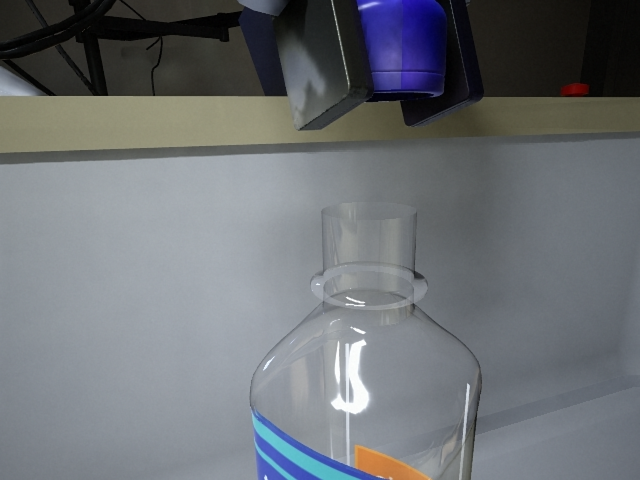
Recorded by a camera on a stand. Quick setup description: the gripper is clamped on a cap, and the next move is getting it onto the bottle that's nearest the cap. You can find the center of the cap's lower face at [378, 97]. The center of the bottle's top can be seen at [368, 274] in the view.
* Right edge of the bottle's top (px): [422, 275]
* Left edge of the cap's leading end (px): [316, 100]
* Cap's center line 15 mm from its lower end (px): [378, 30]
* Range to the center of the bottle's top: 11.0 cm
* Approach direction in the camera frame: [0.03, 0.96, 0.27]
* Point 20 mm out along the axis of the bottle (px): [368, 204]
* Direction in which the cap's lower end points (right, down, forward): [0.03, 0.96, 0.27]
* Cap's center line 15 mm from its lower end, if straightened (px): [378, 30]
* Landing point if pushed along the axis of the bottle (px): [375, 276]

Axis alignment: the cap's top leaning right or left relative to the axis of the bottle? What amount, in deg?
0°
